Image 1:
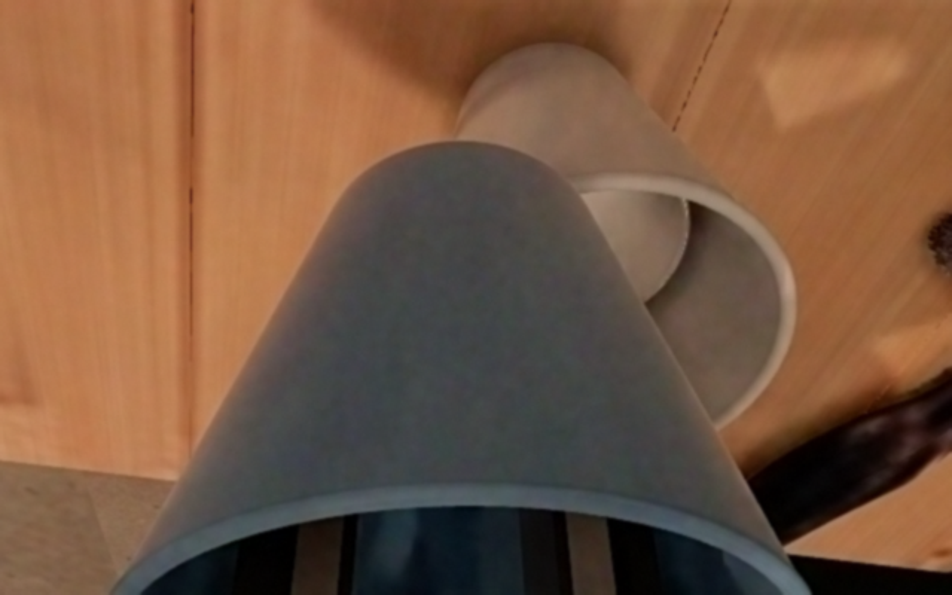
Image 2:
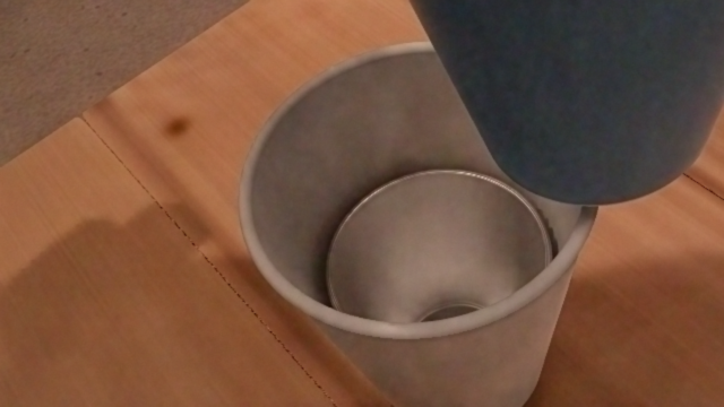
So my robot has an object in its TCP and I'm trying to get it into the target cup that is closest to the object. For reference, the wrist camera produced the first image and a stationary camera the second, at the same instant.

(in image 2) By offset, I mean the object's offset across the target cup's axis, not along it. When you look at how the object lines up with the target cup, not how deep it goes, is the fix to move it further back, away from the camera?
No
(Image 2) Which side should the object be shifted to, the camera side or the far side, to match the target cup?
The camera side, 2.0 mm.
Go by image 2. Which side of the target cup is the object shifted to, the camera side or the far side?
The far side, 2.0 mm.
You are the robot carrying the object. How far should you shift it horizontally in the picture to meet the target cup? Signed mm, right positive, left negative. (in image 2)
-45.3 mm
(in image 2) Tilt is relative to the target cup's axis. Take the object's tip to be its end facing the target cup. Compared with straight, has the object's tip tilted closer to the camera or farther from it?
Closer to the camera.
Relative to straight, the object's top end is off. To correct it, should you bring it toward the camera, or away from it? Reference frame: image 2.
toward
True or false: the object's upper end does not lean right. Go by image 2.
true
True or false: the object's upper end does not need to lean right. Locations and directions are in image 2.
false
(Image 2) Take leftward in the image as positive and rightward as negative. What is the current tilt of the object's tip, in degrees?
-2°
